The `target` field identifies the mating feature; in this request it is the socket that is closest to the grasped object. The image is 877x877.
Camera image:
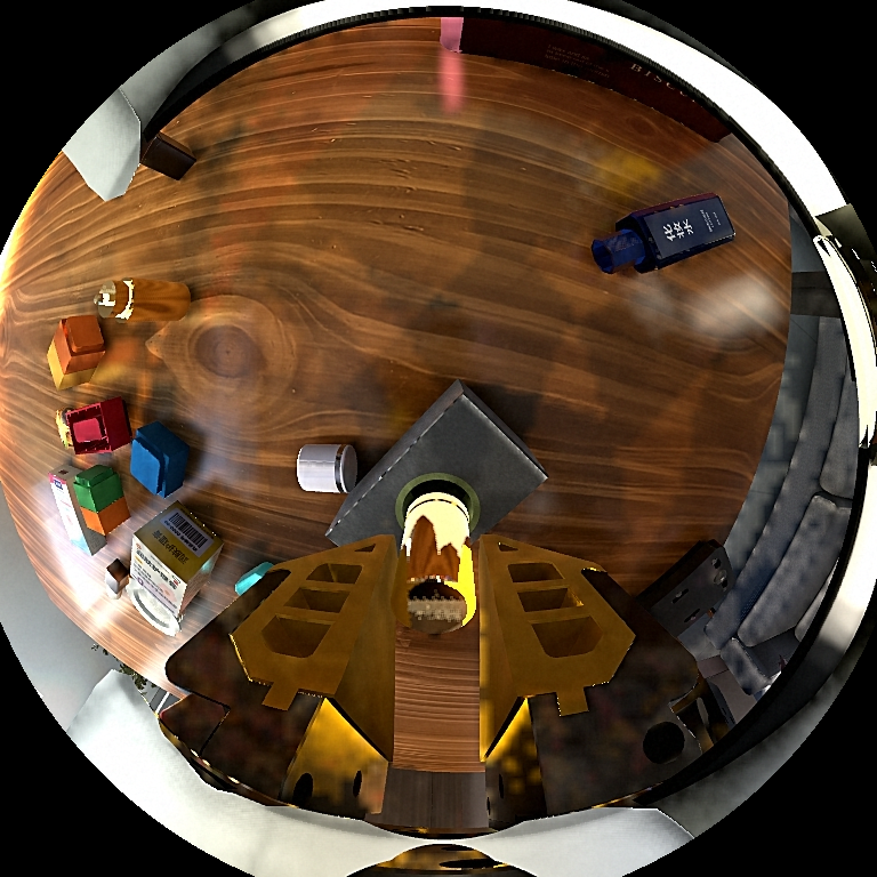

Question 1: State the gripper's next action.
Move the grasped object 2 mm to the far side. Then push it straight in.
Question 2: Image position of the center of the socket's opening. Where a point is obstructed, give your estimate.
x=437, y=511
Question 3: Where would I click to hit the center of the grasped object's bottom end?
x=437, y=519
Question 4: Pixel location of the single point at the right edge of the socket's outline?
x=473, y=512
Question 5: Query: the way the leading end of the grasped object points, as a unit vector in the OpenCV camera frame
[0.02, -0.31, 0.95]
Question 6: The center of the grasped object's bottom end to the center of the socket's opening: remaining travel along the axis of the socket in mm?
9 mm
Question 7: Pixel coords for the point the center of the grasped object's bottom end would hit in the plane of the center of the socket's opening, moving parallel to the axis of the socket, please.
x=437, y=507
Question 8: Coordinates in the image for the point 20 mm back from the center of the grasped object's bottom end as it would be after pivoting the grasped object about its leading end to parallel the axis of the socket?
x=436, y=555
